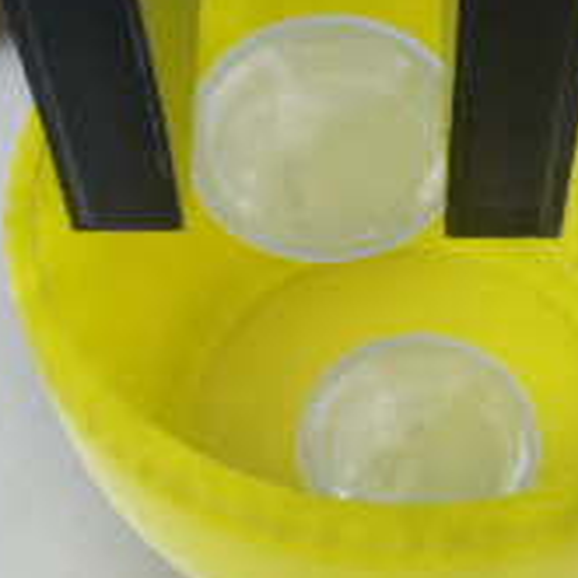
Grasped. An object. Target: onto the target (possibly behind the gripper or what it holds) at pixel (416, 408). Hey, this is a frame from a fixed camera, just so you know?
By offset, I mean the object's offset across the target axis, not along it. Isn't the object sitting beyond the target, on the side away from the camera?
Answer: No
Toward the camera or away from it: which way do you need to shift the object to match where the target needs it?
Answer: Away
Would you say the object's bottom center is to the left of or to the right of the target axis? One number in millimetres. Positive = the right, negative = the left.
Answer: -5.9
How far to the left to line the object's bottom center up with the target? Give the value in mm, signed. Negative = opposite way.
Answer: -5.9
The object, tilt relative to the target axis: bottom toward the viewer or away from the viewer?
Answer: toward
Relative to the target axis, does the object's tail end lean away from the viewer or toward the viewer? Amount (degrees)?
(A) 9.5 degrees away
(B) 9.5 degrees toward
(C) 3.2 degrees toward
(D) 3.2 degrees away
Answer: D
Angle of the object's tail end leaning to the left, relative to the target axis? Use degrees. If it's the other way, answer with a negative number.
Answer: 0.1
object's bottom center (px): [328, 160]
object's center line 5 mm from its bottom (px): [325, 107]
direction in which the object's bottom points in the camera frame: [0.05, 0.72, 0.70]
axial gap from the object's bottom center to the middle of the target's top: 33.8 mm
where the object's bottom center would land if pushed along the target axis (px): [344, 430]
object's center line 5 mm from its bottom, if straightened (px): [325, 110]
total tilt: 3.2 degrees
